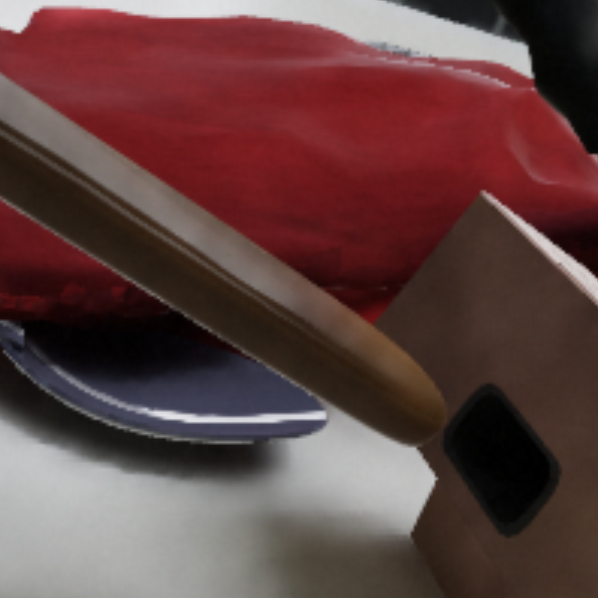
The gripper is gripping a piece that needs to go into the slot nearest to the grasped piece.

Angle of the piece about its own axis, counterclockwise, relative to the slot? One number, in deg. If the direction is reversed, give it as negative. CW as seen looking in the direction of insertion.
-5

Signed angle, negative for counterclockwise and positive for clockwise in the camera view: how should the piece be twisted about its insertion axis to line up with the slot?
-5°

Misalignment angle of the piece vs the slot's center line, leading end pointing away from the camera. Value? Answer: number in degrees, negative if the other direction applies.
5

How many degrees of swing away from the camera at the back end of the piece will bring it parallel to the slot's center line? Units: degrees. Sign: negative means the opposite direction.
5
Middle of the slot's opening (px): (498, 455)
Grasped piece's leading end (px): (430, 415)
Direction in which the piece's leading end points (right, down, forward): [0.66, 0.51, 0.55]
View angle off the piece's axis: 52°

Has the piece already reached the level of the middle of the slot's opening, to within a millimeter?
No
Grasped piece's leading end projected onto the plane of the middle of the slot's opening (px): (497, 457)
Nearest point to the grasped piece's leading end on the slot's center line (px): (431, 413)
